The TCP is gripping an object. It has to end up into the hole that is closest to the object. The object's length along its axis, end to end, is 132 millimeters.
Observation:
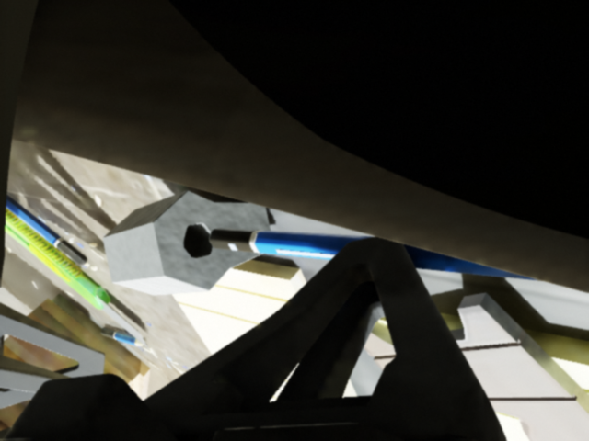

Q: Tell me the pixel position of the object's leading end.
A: (215, 237)

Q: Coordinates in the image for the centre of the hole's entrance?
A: (198, 240)

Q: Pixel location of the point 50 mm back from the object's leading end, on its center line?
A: (318, 245)

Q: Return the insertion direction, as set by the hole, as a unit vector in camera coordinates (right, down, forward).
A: [-0.63, 0.13, 0.77]

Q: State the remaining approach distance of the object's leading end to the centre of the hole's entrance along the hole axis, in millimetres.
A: 9.2 mm

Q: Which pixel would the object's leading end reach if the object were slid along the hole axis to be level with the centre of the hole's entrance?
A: (202, 240)

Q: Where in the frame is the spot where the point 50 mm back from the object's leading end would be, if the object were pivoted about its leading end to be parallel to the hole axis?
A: (301, 219)

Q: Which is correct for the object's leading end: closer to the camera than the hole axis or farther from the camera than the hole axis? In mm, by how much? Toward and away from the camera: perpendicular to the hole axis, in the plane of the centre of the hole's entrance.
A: Farther, 1.6 mm

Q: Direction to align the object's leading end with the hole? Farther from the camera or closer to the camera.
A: Closer

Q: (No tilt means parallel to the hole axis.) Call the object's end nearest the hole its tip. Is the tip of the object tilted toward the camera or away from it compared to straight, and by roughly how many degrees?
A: Toward the camera, 6°

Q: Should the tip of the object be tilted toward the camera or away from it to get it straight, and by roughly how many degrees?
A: Away from the camera, 6°
